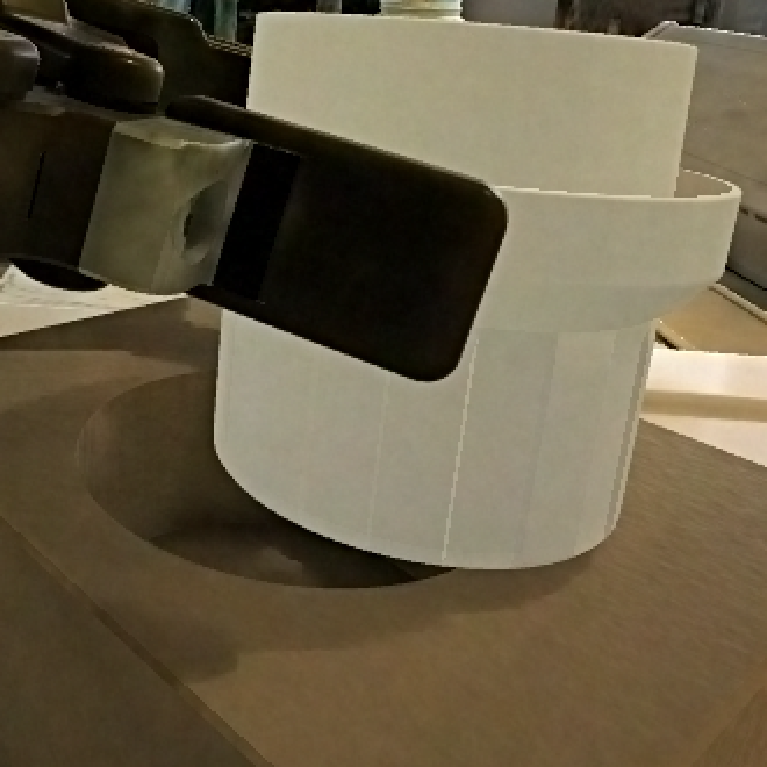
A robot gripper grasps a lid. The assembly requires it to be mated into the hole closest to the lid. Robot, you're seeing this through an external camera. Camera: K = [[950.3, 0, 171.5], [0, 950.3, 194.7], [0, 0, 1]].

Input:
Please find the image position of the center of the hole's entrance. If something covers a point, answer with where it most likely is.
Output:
[288, 455]
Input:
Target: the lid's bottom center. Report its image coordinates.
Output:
[405, 467]
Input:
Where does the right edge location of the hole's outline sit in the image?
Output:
[511, 490]
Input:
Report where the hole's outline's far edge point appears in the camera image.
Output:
[307, 373]
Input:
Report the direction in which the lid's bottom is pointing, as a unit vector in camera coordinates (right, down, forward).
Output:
[-0.09, 0.98, 0.16]
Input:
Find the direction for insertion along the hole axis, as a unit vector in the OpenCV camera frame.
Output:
[-0.06, 0.97, 0.22]
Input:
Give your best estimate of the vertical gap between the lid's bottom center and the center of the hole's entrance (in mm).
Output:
3.1 mm
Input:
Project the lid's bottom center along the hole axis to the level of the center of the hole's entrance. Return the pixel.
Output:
[403, 485]
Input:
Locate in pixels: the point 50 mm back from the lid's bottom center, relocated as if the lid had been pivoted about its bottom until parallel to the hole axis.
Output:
[445, 138]
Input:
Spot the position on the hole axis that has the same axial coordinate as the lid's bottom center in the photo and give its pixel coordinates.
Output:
[290, 437]
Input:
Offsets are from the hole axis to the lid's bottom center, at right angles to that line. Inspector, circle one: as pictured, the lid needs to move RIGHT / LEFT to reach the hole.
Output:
Left
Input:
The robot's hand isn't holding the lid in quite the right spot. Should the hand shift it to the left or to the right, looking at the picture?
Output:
It should shift it to the left.
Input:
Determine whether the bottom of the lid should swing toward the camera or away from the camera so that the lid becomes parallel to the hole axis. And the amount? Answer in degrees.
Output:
away, 4°
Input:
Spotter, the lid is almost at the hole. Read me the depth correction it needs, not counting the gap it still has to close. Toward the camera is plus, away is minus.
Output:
-3.9 mm
